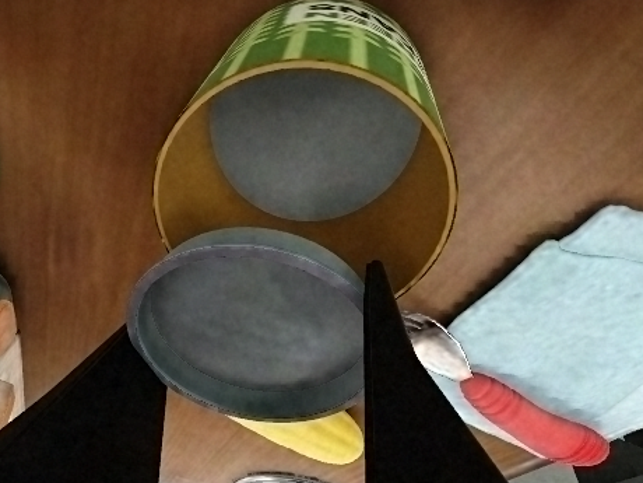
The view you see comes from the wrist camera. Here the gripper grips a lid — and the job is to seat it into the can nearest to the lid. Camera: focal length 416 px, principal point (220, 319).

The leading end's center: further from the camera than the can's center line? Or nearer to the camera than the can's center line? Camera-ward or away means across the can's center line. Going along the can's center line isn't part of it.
Further
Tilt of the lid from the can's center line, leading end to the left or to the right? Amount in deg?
0 degrees
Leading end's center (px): (256, 321)
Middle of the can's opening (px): (291, 225)
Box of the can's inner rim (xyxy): [158, 69, 449, 322]
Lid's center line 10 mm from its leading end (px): (250, 350)
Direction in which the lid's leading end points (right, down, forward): [0.21, -0.71, 0.67]
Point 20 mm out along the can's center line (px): (281, 286)
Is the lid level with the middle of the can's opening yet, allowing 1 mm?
No
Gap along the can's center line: 2.8 mm
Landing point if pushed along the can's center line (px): (258, 313)
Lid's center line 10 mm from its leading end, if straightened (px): (250, 350)
